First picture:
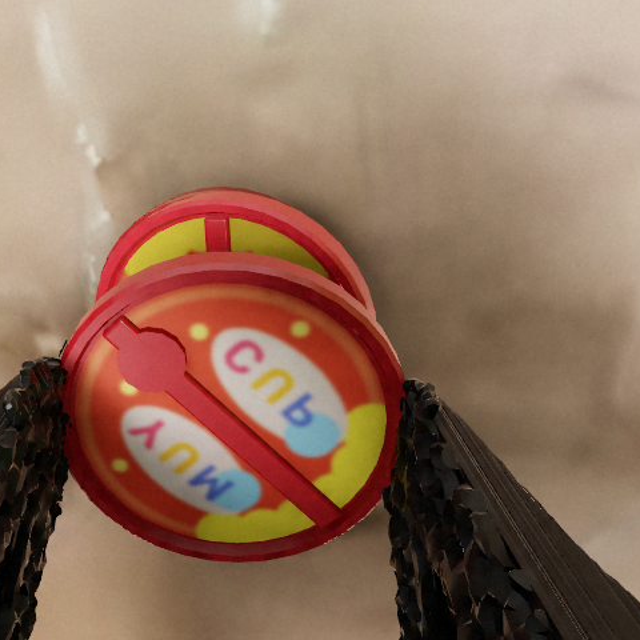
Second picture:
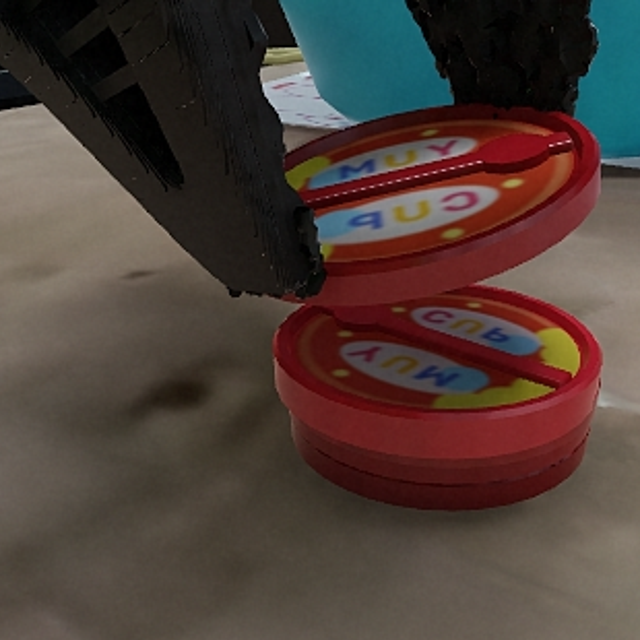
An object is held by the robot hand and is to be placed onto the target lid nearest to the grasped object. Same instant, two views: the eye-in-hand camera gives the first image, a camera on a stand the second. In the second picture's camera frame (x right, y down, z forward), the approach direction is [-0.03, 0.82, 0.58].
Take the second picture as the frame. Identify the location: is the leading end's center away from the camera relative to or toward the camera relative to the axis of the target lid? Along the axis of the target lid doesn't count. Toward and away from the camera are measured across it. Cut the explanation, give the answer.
Toward
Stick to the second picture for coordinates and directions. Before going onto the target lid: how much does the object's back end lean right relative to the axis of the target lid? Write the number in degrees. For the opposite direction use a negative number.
-13
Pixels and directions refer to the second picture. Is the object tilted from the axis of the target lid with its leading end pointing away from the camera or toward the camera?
Away
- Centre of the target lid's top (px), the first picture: (223, 341)
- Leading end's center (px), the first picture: (227, 411)
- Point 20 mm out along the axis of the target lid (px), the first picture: (185, 395)
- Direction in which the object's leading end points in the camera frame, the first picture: [0.11, -0.39, 0.92]
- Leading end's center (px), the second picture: (408, 206)
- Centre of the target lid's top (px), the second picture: (438, 335)
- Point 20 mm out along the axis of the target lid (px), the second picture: (445, 200)
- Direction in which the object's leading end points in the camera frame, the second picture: [0.19, 0.71, 0.67]
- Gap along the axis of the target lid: 20.1 mm
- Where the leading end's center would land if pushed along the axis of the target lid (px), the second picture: (404, 346)
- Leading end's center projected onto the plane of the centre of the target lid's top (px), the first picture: (259, 353)
